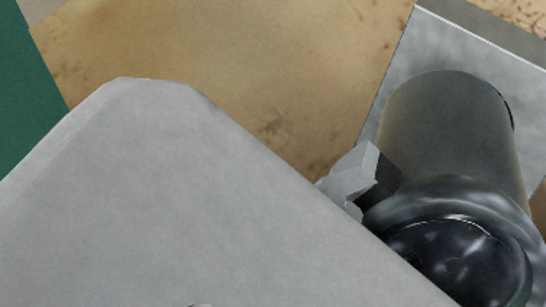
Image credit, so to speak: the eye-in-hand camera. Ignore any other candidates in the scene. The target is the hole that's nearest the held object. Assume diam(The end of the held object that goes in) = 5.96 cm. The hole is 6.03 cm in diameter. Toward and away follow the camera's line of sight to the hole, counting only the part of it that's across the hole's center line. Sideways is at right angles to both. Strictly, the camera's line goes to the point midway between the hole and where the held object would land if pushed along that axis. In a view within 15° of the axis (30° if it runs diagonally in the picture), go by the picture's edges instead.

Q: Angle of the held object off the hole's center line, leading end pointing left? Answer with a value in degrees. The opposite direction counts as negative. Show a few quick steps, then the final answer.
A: Leading end at (445, 124)
50 mm back along its center line: (444, 190)
If it were straight, that would be at (416, 187)
The difference has a component of 26.9 px right
At about 2.63 px/mm, that's 26.9 / 2.63 = 10.2 mm
Its back end leans asin(10.2 / 50) = 12° that way, so its leading end points left
Answer: 12
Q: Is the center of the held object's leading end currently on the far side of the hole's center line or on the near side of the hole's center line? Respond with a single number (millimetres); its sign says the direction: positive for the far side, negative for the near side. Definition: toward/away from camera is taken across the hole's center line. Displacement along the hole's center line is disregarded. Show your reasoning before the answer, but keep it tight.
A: Leading end at (445, 124), hole at (453, 125)
Gap along the axis ≈ 17.0 mm
Pushed straight in, it lands at (452, 108)
Its miss has a component of 15.4 px to the near side
Scale that way ≈ 1.73 px/mm
Offset = 15.4 / 1.73 = 8.9 mm
Answer: -8.9
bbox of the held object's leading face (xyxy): [383, 67, 507, 176]
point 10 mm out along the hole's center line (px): (449, 135)
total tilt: 12°
